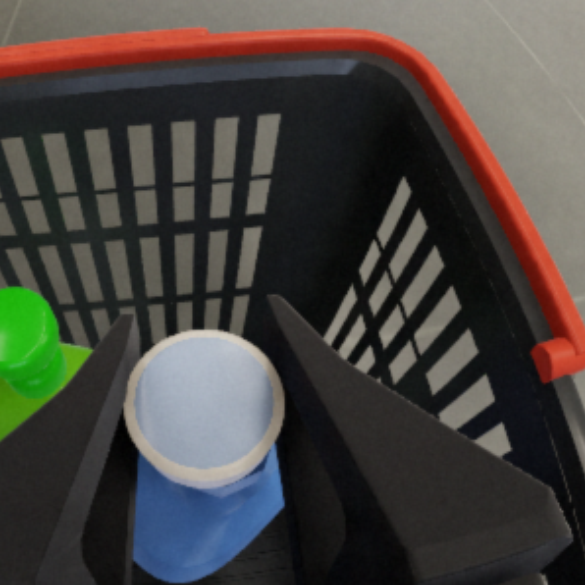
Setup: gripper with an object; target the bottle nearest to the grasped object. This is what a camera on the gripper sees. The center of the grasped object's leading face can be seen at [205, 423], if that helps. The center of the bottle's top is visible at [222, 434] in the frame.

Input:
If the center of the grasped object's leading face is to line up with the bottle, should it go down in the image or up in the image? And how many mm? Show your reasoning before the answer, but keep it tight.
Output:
Lower end at [205, 423], bottle at [222, 434]
Gap along the axis ≈ 2.9 mm
Pushed straight on, it lands at [205, 426]
Its miss has a component of 8.6 px up in the image
Scale that way ≈ 4.21 px/mm
Offset = 8.6 / 4.21 = 2.0 mm
Answer: 2.0 mm down

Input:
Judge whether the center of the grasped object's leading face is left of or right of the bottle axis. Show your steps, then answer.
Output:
Lower end at [205, 423], bottle at [222, 434]
Gap along the axis ≈ 2.9 mm
Pushed straight on, it lands at [205, 426]
Its miss has a component of 16.5 px left
Scale that way ≈ 4.53 px/mm
Offset = 16.5 / 4.53 = 3.6 mm
Answer: left

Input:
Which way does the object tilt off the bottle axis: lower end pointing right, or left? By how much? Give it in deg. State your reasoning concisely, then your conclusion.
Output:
Lower end at [205, 423]
20 mm back along its center line: [204, 402]
If it were straight, that would be at [206, 394]
The difference has a component of 2.3 px left
At about 5.45 px/mm, that's 2.3 / 5.45 = 0.4 mm
Its back end leans asin(0.4 / 20) = 1° that way, so its lower end points right
Answer: 1° right

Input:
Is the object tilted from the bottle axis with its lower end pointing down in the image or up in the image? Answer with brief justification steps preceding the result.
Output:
Lower end at [205, 423]
20 mm back along its center line: [204, 402]
If it were straight, that would be at [206, 394]
The difference has a component of 8.1 px down in the image
At about 5.02 px/mm, that's 8.1 / 5.02 = 1.6 mm
Its back end leans asin(1.6 / 20) = 5° that way, so its lower end points up in the image
Answer: up

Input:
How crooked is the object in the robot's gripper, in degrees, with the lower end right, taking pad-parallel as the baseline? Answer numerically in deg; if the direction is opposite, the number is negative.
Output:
1

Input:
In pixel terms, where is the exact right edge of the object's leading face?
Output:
[273, 420]

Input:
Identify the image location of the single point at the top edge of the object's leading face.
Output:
[204, 360]

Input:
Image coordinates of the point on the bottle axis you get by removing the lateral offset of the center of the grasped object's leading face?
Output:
[222, 431]
